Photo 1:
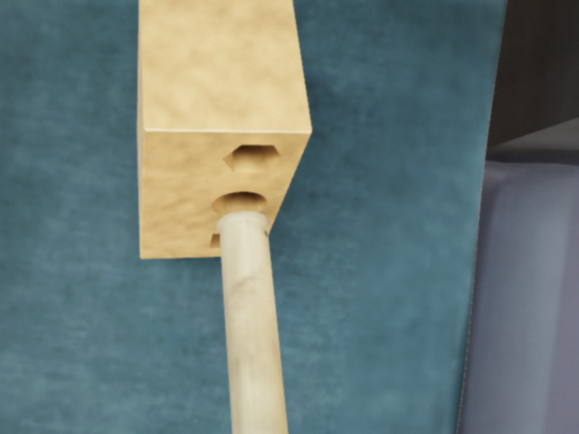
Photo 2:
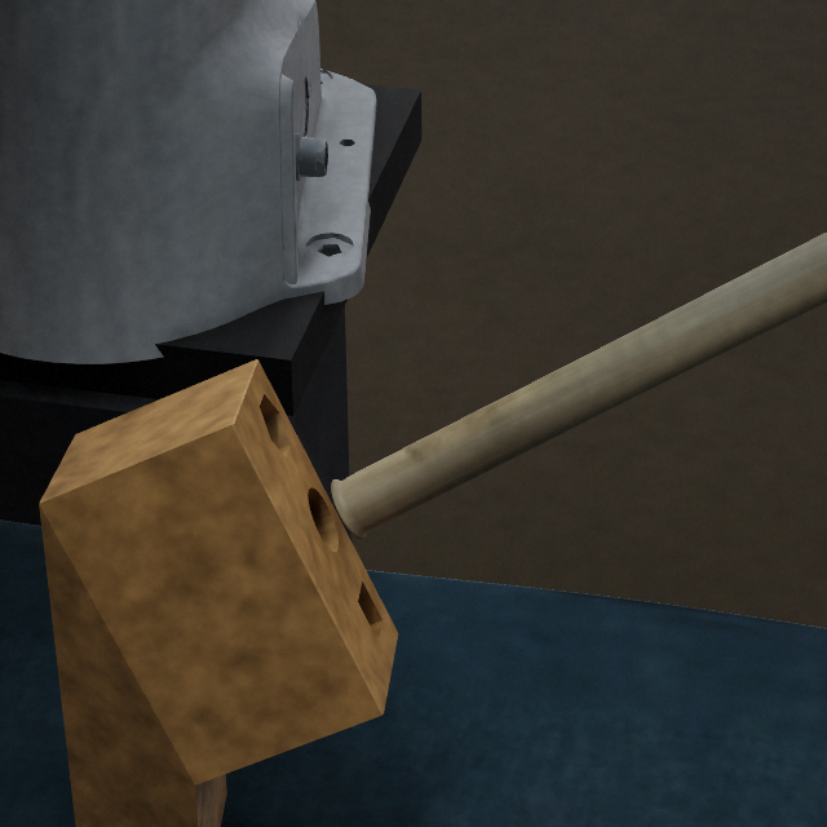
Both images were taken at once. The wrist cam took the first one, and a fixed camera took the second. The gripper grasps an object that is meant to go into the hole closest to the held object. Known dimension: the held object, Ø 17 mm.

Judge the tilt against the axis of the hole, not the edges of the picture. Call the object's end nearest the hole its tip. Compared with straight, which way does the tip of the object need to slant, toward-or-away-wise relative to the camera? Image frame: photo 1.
Toward the camera

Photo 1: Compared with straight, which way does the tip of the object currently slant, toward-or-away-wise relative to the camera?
Away from the camera
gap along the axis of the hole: 7 mm

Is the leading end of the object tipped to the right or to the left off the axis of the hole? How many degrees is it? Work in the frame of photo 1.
0.8° right
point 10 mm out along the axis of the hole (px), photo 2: (358, 505)
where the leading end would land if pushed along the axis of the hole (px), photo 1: (241, 204)
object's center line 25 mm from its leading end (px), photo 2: (431, 467)
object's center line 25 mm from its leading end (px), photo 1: (248, 297)
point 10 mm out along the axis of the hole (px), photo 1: (242, 233)
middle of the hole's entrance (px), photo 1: (239, 204)
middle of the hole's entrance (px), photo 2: (323, 519)
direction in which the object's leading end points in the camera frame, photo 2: [-0.85, 0.44, 0.28]
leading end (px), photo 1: (243, 224)
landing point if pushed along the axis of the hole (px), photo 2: (323, 519)
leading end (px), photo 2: (348, 509)
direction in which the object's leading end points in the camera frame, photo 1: [-0.10, -0.85, 0.52]
